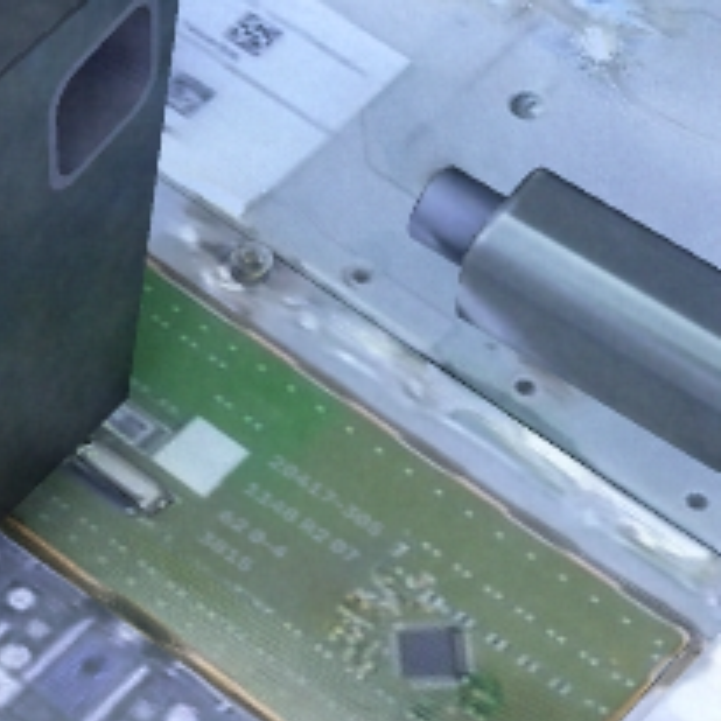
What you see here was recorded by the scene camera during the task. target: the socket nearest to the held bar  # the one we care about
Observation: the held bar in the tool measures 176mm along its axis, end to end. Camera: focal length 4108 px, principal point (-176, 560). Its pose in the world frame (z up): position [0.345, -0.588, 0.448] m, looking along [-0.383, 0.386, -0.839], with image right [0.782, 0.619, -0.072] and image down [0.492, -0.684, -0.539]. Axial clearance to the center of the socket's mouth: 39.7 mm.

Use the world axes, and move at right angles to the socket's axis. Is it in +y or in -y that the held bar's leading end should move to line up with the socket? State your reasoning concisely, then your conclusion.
Move down in the image ≈ 7.1 mm, along [0.00, -0.84, -0.55]
Move away from the camera ≈ -6.8 mm, along [0.00, 0.55, -0.84]
y: 7.1 × -0.84 + -6.8 × 0.55 = -9.7 mm
Answer: -y
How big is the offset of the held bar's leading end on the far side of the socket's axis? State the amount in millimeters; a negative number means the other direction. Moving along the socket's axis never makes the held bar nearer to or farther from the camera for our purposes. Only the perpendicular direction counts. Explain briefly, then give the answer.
Leading end at (430, 200), socket at (104, 91)
Gap along the axis ≈ 39.7 mm
Pushed straight in, it lands at (152, 48)
Its miss has a component of 21.7 px away from the camera
Scale that way ≈ 3.19 px/mm
Offset = 21.7 / 3.19 = 6.8 mm
Answer: 6.8
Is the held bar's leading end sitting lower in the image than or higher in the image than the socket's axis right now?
higher
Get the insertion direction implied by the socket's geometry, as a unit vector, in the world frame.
[-1.00, 0.00, 0.00]
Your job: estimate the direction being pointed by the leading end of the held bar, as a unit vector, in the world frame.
[-1.00, 0.02, 0.02]
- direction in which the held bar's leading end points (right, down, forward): [-0.77, -0.52, 0.37]
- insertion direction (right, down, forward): [-0.78, -0.49, 0.38]
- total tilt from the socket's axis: 2°
